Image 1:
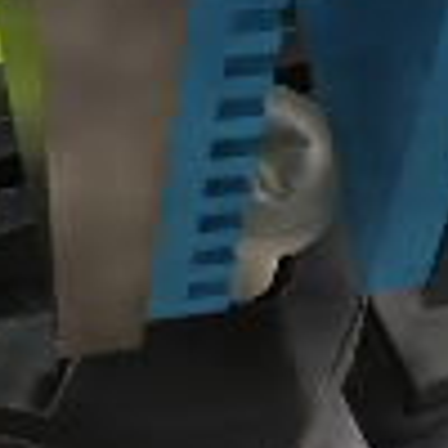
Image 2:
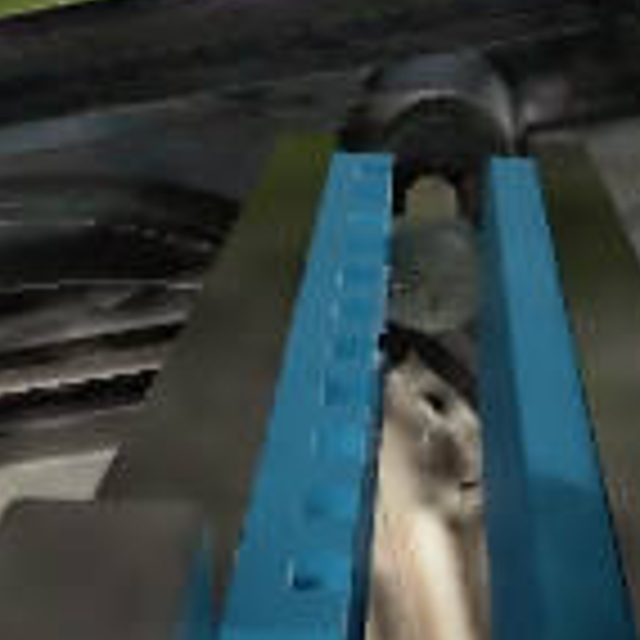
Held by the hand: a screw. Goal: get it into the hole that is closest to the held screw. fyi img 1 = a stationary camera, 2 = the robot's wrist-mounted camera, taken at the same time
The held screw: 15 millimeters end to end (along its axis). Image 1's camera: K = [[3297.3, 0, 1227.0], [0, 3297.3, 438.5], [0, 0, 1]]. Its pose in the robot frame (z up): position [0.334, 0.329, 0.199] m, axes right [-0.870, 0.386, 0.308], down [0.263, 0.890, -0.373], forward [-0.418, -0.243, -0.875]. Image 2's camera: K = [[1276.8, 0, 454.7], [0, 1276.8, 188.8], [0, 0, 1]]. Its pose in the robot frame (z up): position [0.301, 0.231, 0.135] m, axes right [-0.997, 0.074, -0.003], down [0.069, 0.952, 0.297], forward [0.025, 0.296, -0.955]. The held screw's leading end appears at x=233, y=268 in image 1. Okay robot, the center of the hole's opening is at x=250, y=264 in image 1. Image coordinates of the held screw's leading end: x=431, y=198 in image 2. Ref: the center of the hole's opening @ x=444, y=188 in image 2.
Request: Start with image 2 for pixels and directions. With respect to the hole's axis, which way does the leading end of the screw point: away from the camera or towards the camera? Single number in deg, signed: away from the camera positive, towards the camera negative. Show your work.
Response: Leading end at x=431, y=198
10 mm back along its center line: x=430, y=251
If it were straight, that would be at x=428, y=241
The difference has a component of 9.5 px away from the camera
At about 13.3 px/mm, that's 9.5 / 13.3 = 0.7 mm
Its back end leans asin(0.7 / 10) = 4° that way, so its leading end points towards the camera
Answer: -4

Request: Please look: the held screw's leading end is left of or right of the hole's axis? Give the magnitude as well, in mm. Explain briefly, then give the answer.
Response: Leading end at x=431, y=198, hole at x=444, y=188
Gap along the axis ≈ 1.0 mm
Pushed straight in, it lands at x=431, y=194
Its miss has a component of 12.3 px left
Scale that way ≈ 12.68 px/mm
Offset = 12.3 / 12.68 = 1.0 mm
Answer: 1.0 mm left

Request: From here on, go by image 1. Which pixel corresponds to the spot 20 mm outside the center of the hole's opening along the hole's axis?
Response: x=271, y=83

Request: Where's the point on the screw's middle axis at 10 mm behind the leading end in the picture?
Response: x=248, y=195

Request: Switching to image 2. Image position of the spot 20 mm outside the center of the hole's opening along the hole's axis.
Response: x=440, y=281

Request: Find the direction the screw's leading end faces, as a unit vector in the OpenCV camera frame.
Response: [-0.01, -0.37, 0.93]

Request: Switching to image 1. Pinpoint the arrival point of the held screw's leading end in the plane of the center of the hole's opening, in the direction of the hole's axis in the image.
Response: x=233, y=276

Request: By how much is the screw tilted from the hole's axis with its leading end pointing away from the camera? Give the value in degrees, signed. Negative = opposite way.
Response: +4

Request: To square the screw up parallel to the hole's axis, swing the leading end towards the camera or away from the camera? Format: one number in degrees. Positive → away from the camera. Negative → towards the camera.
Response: -4
